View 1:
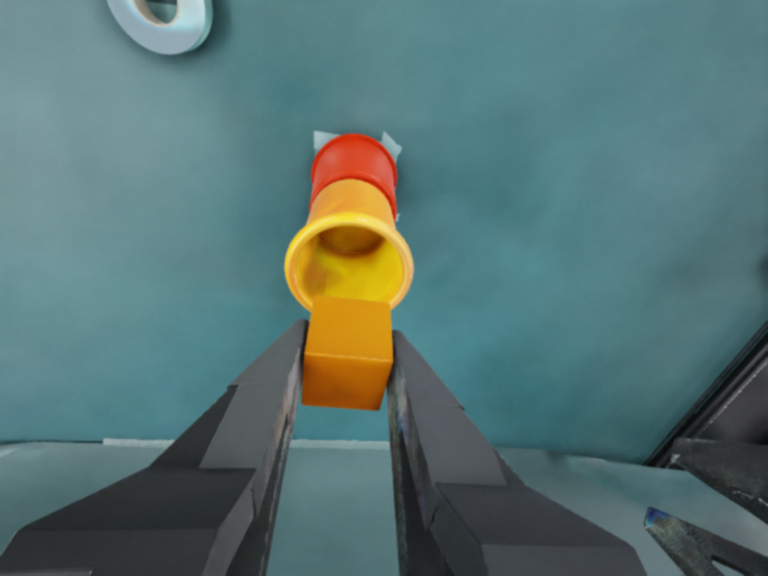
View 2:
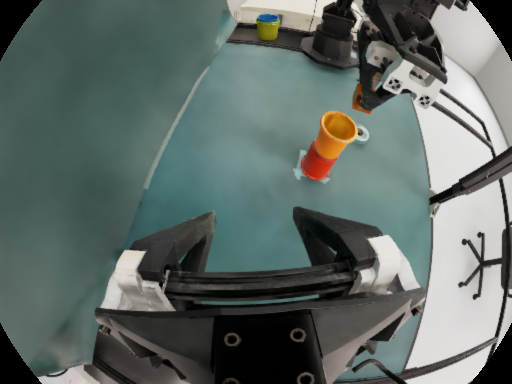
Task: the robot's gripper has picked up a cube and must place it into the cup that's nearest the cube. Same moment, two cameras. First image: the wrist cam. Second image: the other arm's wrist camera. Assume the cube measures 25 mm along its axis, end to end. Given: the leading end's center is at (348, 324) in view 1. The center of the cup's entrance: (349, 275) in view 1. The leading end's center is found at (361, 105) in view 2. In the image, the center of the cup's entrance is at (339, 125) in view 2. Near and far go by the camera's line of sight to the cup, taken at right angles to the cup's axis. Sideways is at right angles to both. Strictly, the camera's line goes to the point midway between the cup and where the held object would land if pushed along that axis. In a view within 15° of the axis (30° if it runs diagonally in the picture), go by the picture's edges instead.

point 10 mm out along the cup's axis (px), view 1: (348, 288)
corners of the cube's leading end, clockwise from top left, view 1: (314, 293), (390, 302), (378, 352), (310, 345)
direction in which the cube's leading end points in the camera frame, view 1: [-0.02, -0.64, 0.77]
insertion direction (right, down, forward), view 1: [-0.05, -0.57, 0.82]
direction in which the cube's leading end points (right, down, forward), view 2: [0.08, 0.36, 0.93]
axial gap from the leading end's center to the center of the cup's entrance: 49.5 mm
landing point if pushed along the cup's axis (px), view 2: (347, 127)
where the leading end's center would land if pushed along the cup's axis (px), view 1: (351, 252)

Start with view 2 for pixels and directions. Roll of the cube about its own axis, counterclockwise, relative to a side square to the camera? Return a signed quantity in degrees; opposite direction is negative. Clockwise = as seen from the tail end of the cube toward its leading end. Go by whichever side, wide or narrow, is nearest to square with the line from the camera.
17

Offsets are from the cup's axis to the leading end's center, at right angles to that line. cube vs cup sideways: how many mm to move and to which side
11.8 mm, left

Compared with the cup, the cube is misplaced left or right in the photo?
Right

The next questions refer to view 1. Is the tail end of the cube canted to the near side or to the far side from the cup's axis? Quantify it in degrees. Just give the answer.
far side, 5°
